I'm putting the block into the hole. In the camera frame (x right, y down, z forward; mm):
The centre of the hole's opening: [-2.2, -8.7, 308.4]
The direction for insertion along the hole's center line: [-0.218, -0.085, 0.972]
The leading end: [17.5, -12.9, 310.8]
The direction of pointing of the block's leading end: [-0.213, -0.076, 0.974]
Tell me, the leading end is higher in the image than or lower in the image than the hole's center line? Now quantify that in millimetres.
Higher, 4.0 mm
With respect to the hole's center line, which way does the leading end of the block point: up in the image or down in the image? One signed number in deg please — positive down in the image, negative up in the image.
1
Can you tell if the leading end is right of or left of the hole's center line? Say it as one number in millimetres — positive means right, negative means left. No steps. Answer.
19.8
